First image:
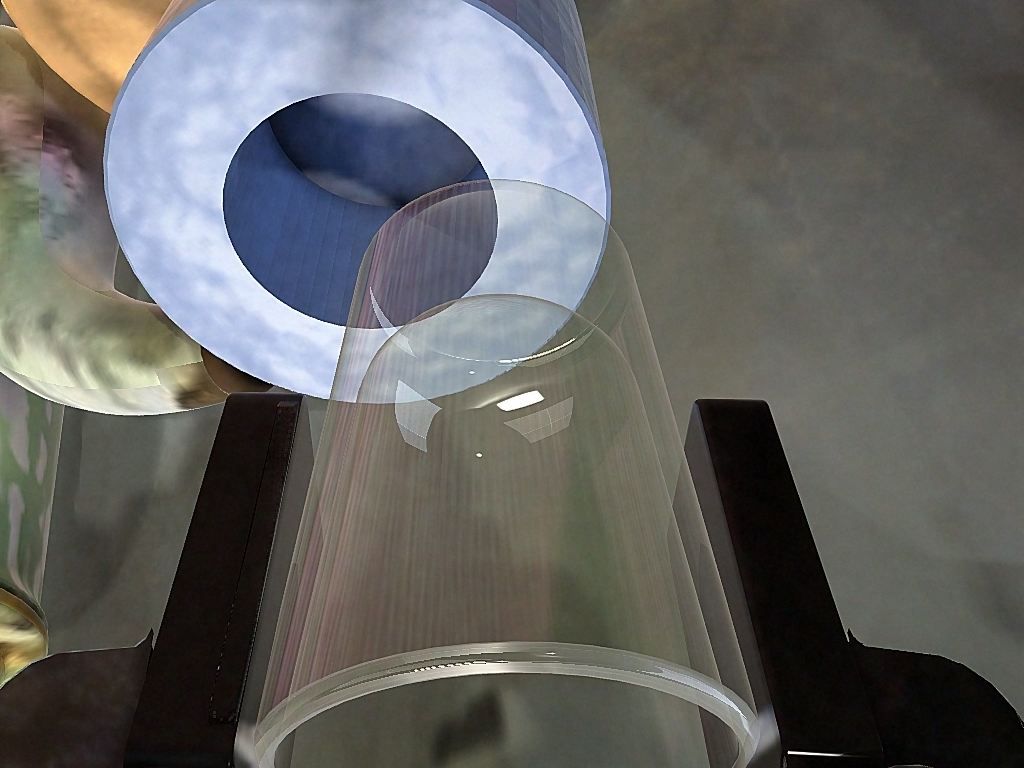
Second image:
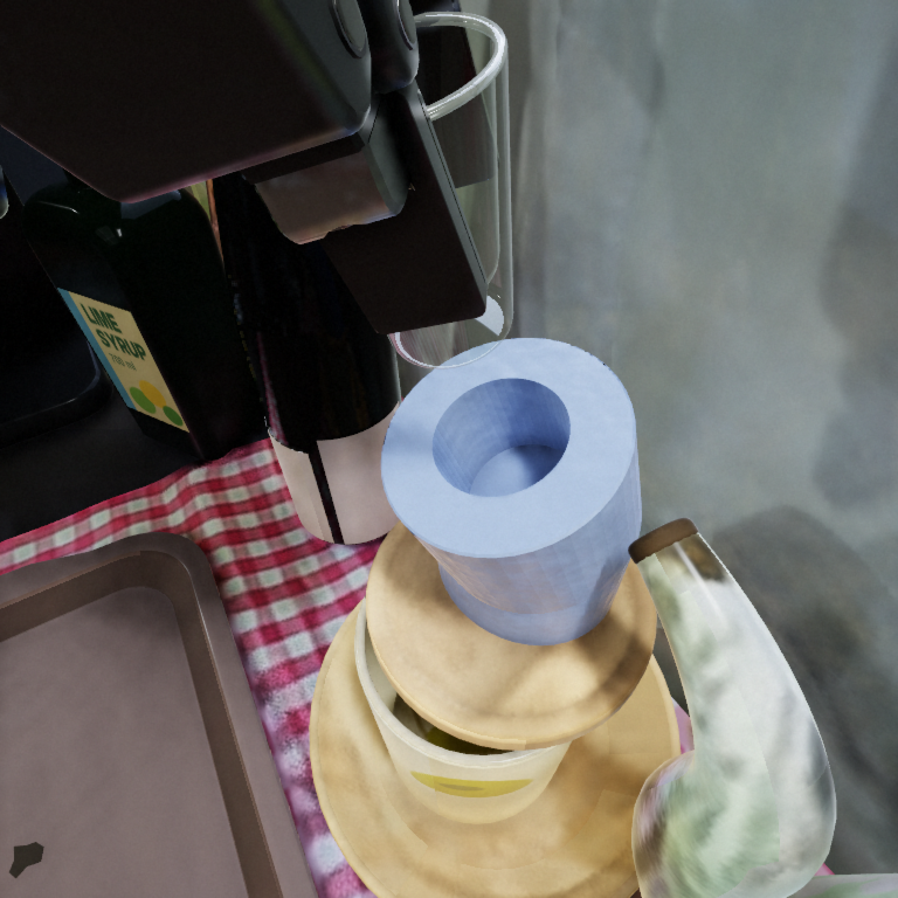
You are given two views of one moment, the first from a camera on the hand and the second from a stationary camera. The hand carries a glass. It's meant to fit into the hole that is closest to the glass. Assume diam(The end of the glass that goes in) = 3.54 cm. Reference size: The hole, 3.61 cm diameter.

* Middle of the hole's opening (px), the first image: (361, 221)
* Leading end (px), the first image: (495, 280)
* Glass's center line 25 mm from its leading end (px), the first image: (499, 455)
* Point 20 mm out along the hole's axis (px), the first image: (346, 311)
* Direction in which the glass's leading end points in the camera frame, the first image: [-0.03, -0.74, 0.67]
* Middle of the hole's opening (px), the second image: (498, 433)
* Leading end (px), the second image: (451, 325)
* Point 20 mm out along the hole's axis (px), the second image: (477, 385)
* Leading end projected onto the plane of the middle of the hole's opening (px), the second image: (477, 384)
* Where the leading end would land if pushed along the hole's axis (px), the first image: (493, 178)

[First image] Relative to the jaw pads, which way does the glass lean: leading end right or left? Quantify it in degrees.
0°

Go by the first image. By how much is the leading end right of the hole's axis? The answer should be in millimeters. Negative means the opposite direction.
16.7

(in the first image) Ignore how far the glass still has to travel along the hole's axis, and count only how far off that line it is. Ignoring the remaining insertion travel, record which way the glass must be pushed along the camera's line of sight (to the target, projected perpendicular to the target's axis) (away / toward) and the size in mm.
Away, 8.3 mm

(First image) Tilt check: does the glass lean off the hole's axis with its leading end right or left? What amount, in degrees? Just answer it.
1° left

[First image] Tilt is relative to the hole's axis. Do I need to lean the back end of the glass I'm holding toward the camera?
Yes.

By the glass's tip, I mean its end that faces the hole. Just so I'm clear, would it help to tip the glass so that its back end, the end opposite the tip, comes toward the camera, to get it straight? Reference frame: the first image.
Yes

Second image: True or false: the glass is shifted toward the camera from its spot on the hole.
False

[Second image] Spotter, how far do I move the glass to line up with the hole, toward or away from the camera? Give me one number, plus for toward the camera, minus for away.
+18.7 mm
